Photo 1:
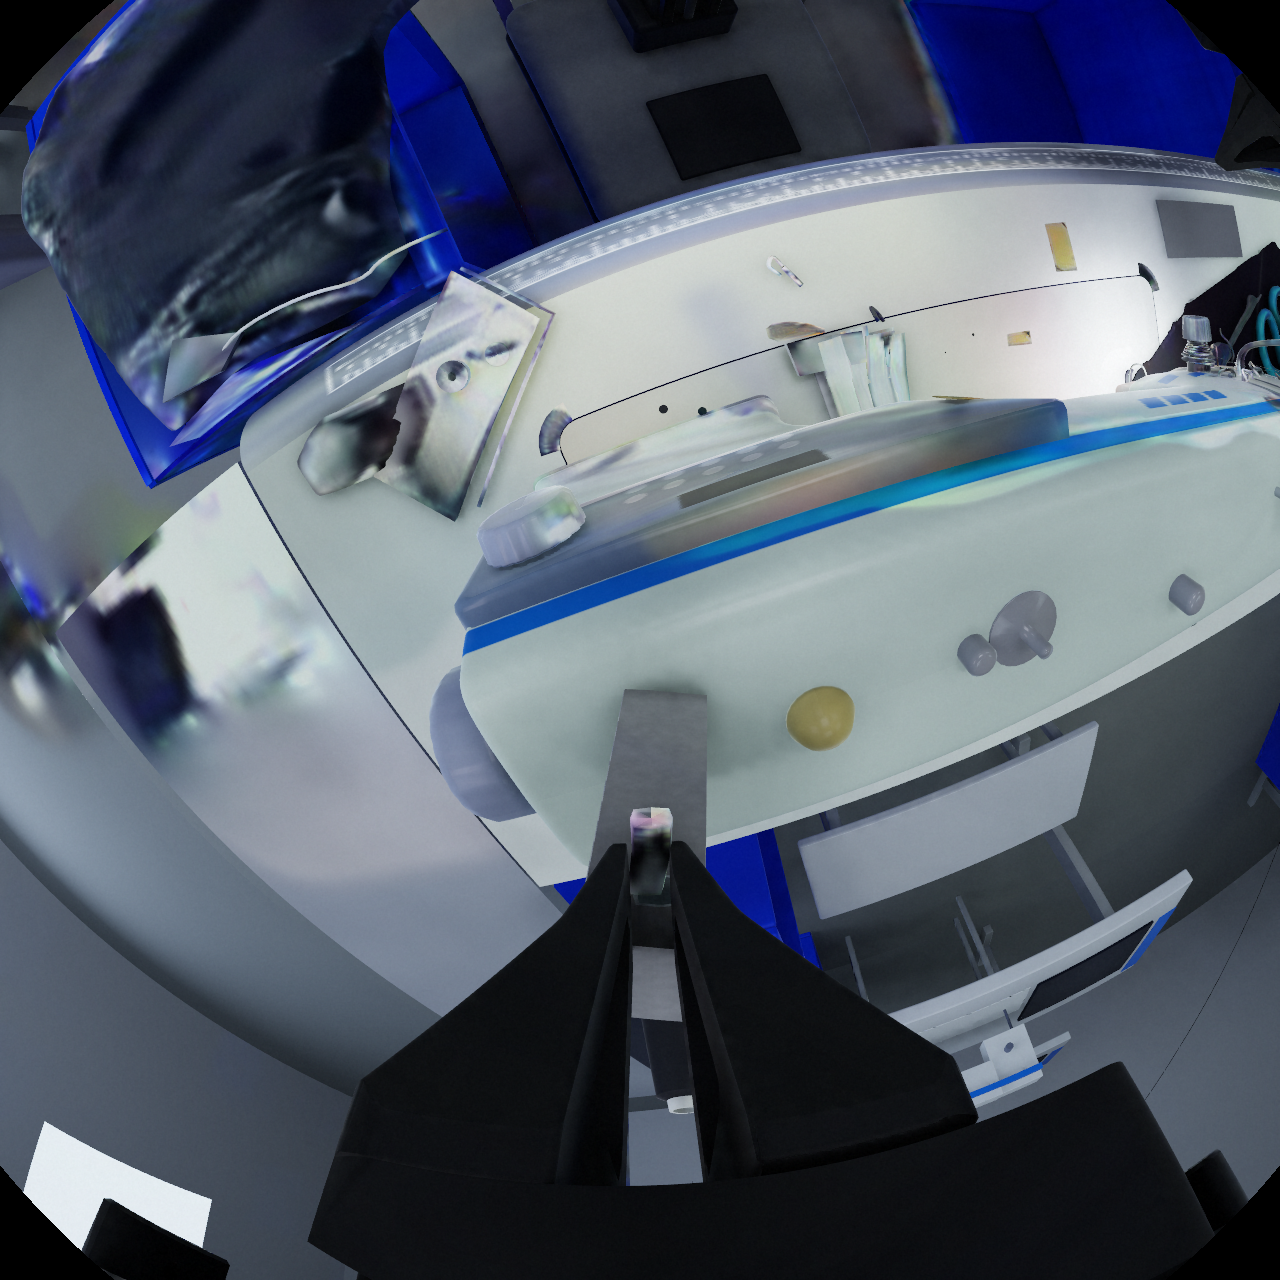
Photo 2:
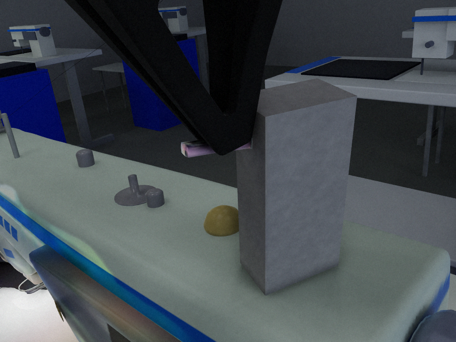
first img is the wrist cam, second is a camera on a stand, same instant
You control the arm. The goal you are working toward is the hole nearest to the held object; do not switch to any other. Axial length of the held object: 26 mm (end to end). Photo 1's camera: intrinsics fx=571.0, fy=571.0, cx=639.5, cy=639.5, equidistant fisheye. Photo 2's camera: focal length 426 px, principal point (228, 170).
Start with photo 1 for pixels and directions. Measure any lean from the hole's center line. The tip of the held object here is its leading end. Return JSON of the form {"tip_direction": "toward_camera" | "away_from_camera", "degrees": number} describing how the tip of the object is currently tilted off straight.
{"tip_direction": "away_from_camera", "degrees": 6}
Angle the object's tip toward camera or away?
toward
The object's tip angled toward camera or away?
away
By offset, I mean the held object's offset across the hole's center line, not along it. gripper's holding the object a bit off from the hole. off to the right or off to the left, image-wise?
to the left
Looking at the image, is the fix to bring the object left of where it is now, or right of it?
The fix is to bring it right.
